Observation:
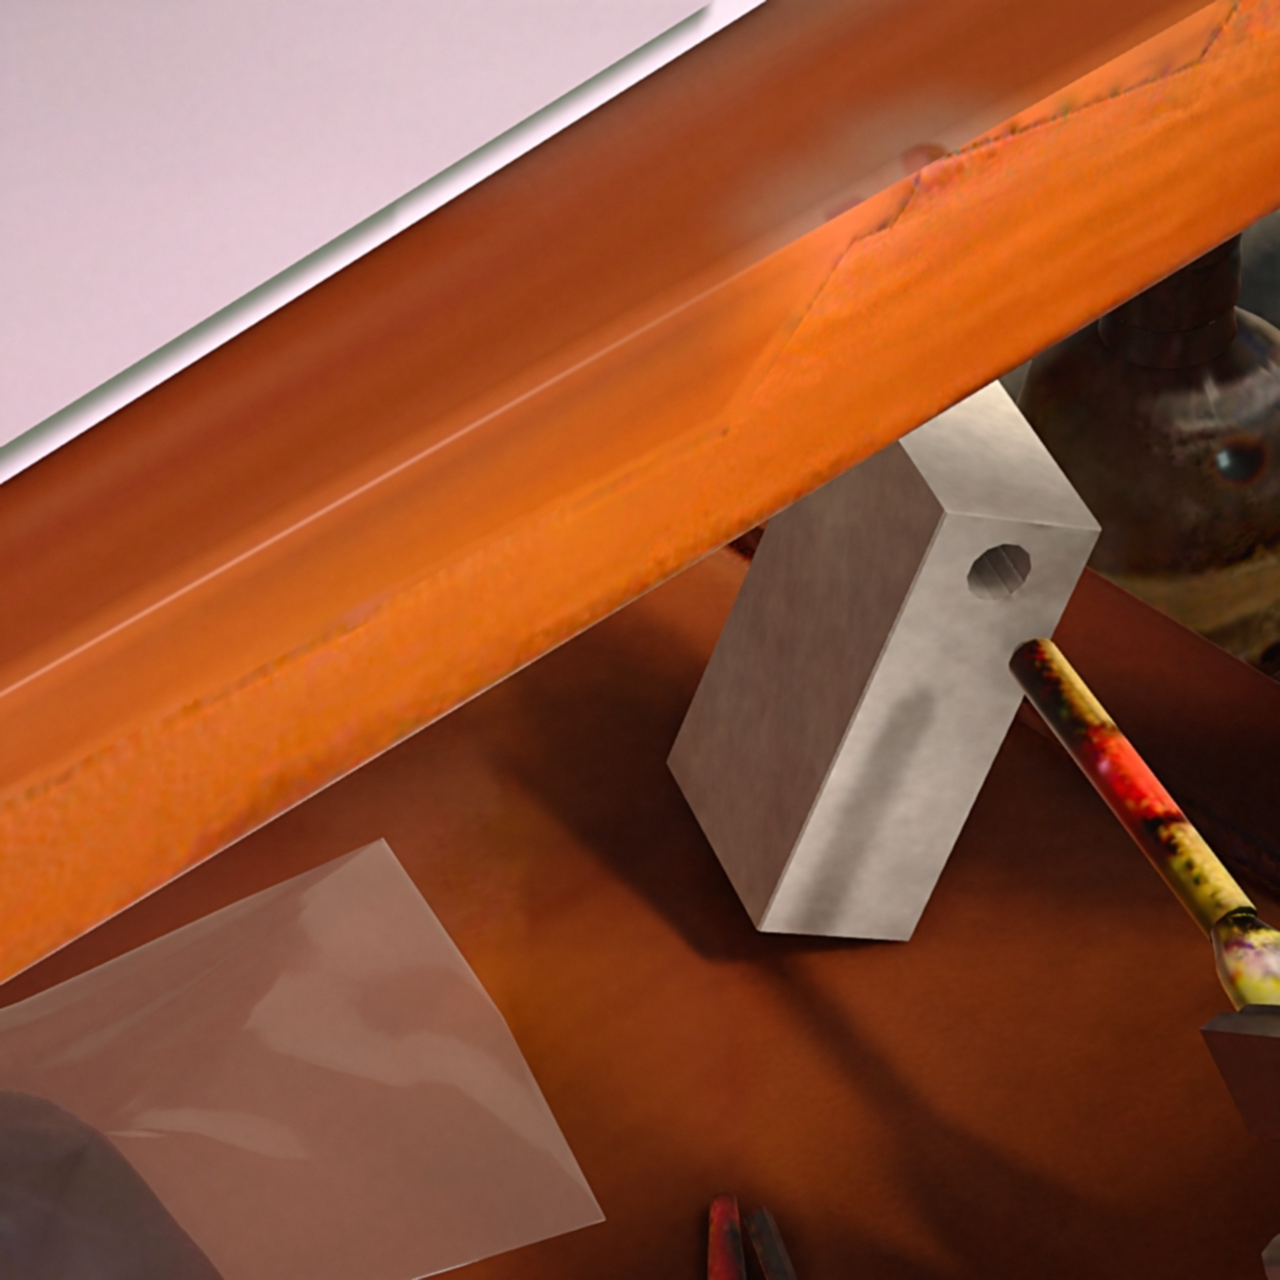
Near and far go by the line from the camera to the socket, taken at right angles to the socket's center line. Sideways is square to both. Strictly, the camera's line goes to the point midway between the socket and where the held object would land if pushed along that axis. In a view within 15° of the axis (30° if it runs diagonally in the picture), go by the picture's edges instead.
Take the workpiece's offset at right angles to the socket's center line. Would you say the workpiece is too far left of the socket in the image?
Yes
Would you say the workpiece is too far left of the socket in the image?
Yes
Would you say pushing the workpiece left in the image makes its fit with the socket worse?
Yes
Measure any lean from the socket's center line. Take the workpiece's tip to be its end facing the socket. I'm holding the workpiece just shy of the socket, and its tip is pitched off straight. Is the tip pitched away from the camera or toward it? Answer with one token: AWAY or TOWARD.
TOWARD
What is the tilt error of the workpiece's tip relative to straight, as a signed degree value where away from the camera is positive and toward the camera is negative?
-8°
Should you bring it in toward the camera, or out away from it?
In toward the camera
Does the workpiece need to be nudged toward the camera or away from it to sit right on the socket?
Toward it
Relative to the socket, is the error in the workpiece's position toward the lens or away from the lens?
Away from the lens
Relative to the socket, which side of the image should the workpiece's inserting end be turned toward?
Right
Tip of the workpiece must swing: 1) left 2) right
2
